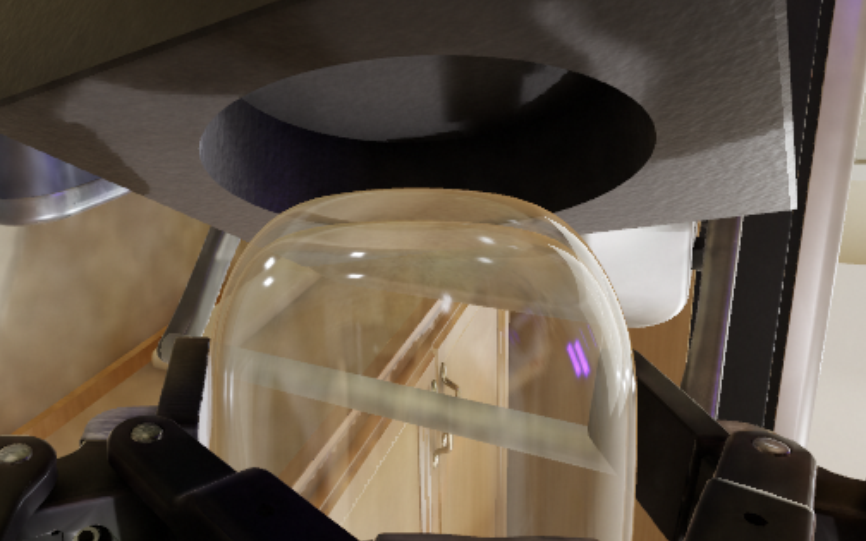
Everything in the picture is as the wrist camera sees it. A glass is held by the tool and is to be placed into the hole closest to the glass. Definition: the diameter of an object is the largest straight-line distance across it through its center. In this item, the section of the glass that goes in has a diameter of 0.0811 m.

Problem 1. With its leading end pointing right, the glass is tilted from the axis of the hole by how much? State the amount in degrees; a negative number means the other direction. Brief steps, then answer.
Leading end at [411, 209]
50 mm back along its center line: [410, 451]
If it were straight, that would be at [411, 454]
The difference has a component of 1.3 px left
At about 5.14 px/mm, that's 1.3 / 5.14 = 0.3 mm
Its back end leans asin(0.3 / 50) = 0° that way
Answer: 0

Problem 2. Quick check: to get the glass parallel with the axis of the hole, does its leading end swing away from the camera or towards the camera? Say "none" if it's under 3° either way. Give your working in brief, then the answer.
If it were straight, the glass would be seen about 71° from end-on
It's seen about 80° from end-on
Its back end leans 80 - 71 = 9° away from the camera, so its leading end points towards the camera
Answer: Away

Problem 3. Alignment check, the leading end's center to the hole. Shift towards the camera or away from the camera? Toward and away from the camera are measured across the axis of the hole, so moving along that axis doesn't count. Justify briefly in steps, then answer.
Leading end at [411, 209], hole at [415, 167]
Gap along the axis ≈ 4.2 mm
Pushed straight in, it lands at [411, 190]
Its miss has a component of 23.4 px away from the camera
Scale that way ≈ 1.76 px/mm
Offset = 23.4 / 1.76 = 13.3 mm
Answer: Towards

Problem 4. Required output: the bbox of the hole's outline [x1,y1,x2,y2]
[200, 55, 654, 230]

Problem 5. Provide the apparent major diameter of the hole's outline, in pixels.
455 px

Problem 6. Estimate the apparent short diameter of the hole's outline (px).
175 px

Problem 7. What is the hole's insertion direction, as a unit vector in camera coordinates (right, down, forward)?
[0.05, -0.96, 0.28]

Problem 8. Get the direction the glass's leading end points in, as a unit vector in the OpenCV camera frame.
[0.03, -0.99, 0.14]

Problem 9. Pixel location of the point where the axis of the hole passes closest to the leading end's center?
[415, 187]

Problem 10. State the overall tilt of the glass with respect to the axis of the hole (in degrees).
8°
